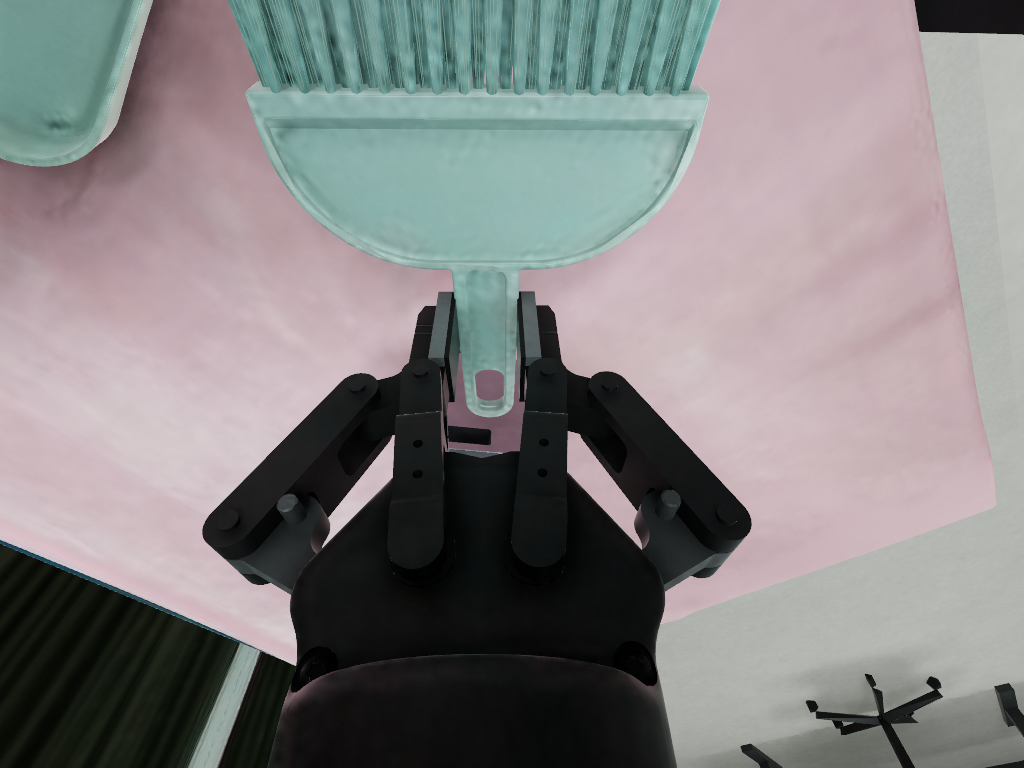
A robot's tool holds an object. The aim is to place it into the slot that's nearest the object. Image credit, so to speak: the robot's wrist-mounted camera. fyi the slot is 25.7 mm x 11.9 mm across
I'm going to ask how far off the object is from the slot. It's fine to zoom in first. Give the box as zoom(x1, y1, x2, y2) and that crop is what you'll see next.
zoom(330, 240, 660, 570)
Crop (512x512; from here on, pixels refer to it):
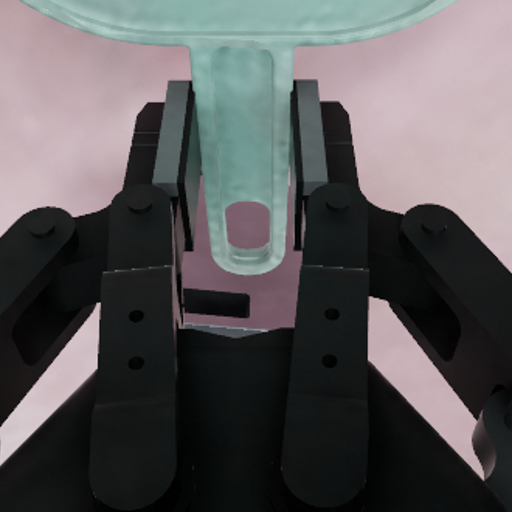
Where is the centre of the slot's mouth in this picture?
(211, 302)
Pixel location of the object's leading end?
(248, 266)
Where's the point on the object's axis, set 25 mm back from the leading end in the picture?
(247, 207)
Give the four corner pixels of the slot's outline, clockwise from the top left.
(174, 287), (250, 294), (249, 318), (171, 311)
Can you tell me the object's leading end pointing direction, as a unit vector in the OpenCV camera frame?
[-0.01, 0.69, 0.72]
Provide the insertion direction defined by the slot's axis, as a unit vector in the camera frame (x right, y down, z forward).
[-0.15, 0.79, 0.59]
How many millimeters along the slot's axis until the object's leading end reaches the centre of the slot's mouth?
27.1 mm
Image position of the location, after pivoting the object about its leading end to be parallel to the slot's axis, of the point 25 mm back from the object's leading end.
(260, 199)
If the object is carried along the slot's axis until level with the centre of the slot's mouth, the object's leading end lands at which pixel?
(238, 330)
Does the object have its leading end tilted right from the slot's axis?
yes
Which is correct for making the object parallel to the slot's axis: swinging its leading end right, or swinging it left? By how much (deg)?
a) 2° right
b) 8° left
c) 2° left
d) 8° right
b
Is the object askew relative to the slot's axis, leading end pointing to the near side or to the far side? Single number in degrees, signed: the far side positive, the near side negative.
9
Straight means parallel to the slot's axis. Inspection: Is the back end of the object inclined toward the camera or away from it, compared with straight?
The back end is inclined 9° toward the camera.
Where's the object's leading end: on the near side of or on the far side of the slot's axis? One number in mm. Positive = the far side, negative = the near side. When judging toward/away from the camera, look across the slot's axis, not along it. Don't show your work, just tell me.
-10.9
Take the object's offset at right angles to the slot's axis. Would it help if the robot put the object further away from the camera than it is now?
Yes
